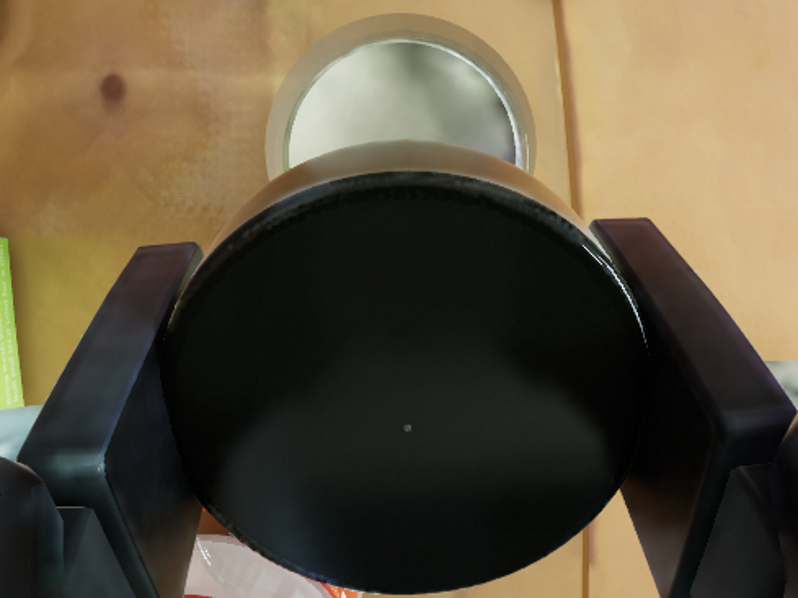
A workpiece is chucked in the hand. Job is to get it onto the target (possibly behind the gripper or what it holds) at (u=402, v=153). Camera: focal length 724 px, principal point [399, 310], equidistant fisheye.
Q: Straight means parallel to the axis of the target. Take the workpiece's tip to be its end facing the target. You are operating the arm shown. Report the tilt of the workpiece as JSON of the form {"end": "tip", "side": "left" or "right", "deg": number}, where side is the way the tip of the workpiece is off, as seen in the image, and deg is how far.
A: {"end": "tip", "side": "left", "deg": 2}
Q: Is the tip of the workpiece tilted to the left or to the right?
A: The tip is tilted to the left.
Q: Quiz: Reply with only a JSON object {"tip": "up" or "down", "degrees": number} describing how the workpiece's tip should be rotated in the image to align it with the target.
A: {"tip": "down", "degrees": 19}
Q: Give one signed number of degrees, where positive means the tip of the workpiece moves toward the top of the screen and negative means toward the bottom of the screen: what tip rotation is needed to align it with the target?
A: -19
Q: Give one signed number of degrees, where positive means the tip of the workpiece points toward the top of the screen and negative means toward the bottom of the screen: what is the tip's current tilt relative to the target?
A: 19
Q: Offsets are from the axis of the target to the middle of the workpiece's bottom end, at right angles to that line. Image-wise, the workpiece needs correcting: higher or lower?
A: Higher
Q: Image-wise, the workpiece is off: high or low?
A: Low
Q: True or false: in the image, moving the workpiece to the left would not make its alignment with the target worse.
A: True
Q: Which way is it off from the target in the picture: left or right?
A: Right
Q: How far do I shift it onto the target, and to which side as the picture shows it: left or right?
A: 1.3 mm to the left
